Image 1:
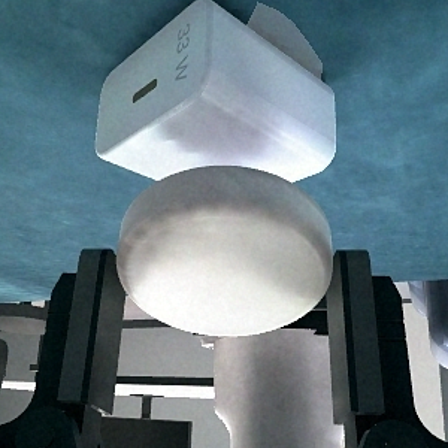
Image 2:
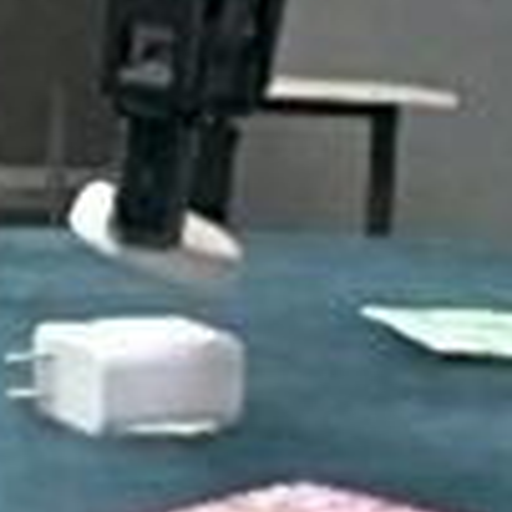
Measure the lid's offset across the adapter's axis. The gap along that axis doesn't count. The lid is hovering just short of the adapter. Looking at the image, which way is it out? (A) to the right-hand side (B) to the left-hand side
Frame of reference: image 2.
A
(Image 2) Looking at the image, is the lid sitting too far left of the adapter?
No
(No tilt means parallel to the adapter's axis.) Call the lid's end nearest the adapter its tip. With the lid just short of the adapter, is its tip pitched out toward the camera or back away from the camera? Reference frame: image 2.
Back away from the camera
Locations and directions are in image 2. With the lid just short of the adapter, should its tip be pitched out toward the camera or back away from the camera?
Out toward the camera
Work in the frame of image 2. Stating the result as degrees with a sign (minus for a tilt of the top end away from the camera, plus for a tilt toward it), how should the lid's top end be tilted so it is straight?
-7°
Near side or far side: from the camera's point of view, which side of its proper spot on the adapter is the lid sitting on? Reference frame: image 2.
Near side
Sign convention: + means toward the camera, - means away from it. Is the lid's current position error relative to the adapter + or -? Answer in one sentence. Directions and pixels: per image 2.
The error is +.
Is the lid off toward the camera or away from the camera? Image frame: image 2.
toward the camera
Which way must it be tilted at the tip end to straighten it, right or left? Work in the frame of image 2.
right
